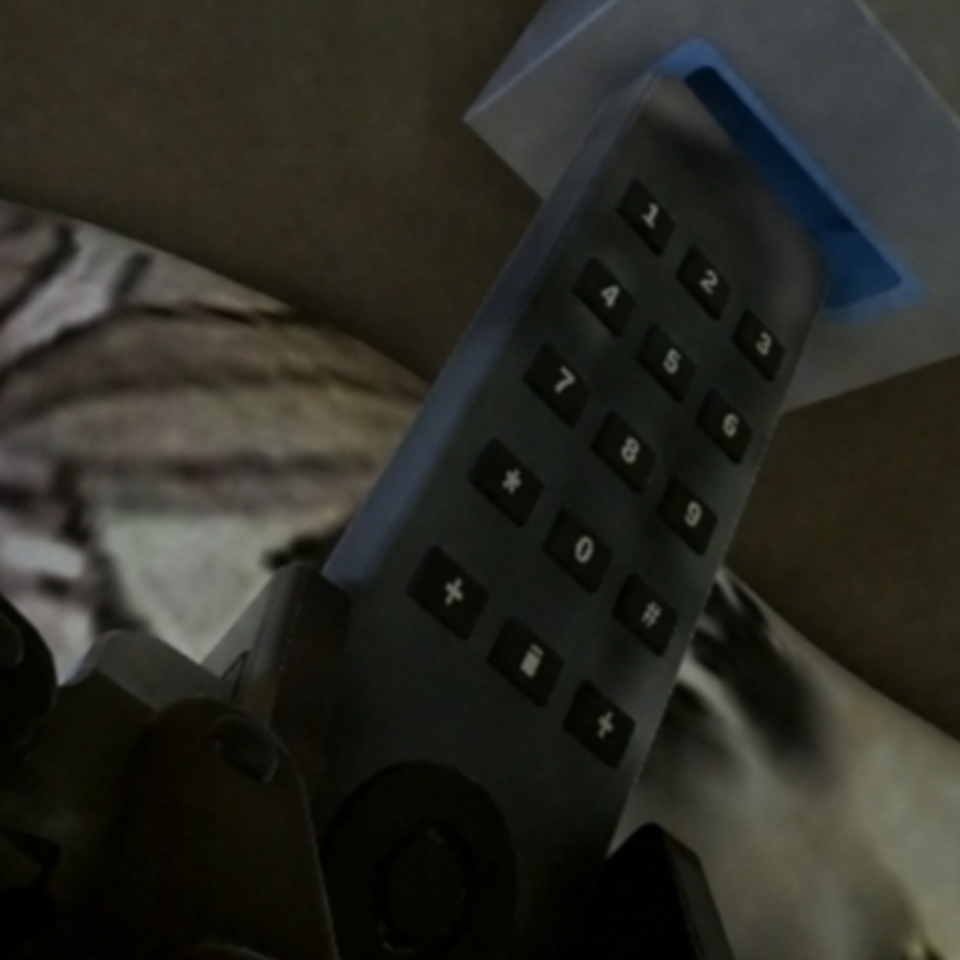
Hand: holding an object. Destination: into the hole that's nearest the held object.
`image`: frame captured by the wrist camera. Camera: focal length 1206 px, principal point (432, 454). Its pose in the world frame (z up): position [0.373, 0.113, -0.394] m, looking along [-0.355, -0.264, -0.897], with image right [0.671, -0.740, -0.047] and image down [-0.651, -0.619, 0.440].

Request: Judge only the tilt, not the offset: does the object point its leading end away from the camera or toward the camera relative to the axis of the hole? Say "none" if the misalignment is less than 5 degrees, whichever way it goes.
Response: none
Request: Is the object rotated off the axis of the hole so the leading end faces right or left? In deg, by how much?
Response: left, 1.0 degrees
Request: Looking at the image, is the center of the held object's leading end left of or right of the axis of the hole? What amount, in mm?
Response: left, 7.5 mm
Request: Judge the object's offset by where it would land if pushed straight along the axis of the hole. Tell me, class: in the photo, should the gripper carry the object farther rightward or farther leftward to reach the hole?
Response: It should carry it farther rightward.
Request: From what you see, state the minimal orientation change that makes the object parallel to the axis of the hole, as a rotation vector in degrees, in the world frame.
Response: [-1, 0, -1]
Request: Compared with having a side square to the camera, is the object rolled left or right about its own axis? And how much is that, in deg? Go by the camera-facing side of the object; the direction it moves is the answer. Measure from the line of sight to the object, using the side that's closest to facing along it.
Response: right, 32.3 degrees
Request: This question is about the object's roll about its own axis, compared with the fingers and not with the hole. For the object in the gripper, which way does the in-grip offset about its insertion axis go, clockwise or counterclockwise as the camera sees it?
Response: clockwise
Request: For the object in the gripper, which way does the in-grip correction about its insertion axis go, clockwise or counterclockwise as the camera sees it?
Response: counterclockwise
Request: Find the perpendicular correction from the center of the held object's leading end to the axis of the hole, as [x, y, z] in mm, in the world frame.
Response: [3.0, -6.5, 2.3]
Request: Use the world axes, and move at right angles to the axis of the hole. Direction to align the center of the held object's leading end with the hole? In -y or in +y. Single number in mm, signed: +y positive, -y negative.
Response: -6.5
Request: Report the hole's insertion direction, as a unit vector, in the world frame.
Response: [0.60, 0.00, -0.80]
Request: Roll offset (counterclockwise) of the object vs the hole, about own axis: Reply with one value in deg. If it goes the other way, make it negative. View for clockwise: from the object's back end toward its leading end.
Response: -4.2
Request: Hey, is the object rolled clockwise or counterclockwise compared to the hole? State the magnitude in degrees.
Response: clockwise, 4.2 degrees
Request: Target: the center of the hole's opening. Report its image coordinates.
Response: (753, 206)
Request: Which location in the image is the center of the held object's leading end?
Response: (703, 194)
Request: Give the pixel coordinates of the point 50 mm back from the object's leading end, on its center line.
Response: (584, 440)
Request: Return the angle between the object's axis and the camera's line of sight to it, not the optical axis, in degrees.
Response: 43.1 degrees
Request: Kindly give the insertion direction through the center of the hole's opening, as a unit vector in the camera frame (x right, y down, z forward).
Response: [0.44, -0.74, 0.51]
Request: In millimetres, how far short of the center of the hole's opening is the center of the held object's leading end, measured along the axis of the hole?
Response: 1.5 mm
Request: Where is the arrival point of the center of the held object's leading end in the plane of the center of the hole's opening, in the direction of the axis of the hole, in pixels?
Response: (706, 188)
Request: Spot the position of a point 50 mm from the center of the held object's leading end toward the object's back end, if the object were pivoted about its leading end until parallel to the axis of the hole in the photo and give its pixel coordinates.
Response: (578, 437)
